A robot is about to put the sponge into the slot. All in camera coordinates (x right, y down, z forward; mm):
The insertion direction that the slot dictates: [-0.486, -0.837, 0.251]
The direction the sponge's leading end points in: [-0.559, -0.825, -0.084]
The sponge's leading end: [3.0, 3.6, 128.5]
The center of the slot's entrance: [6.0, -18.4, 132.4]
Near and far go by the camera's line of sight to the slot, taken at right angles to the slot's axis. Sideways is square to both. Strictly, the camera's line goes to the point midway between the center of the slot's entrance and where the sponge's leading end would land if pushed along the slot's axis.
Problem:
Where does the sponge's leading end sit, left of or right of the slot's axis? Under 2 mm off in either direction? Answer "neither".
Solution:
left
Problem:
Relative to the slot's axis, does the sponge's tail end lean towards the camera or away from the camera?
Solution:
away
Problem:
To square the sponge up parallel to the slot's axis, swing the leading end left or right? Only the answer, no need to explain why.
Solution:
right
